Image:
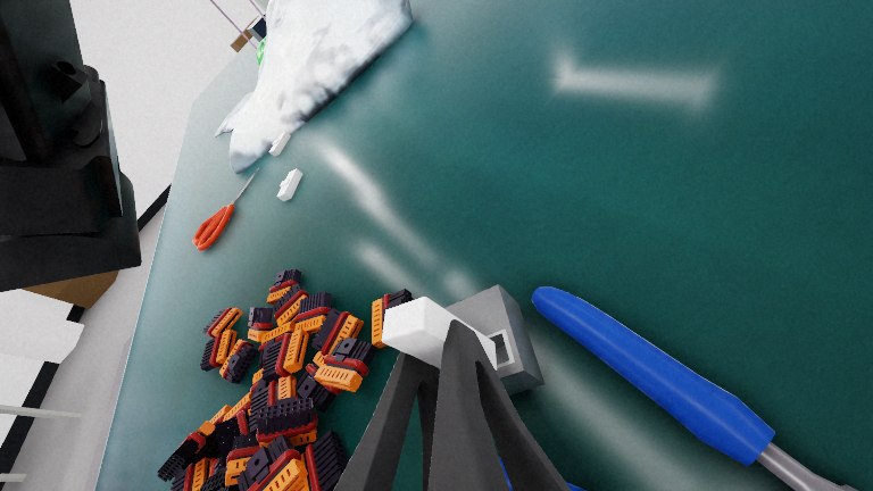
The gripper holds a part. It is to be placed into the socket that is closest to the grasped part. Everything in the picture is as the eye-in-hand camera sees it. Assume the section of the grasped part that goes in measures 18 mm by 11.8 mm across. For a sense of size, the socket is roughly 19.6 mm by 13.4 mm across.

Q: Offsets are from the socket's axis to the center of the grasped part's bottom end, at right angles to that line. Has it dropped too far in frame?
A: Yes
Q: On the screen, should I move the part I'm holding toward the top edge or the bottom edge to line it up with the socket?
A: top
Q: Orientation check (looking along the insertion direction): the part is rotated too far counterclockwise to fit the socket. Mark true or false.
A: False
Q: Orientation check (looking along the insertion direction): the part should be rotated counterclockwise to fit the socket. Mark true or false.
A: True
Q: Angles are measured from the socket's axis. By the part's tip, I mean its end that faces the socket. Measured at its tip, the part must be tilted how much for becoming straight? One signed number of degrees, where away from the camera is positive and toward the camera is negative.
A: +5°
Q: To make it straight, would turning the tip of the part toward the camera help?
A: No
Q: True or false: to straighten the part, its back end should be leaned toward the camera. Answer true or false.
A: true
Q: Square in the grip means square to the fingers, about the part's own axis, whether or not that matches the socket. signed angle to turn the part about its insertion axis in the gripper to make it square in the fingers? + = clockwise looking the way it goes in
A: -8°
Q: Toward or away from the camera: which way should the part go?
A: Away from the camera
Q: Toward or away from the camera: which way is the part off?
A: Toward the camera
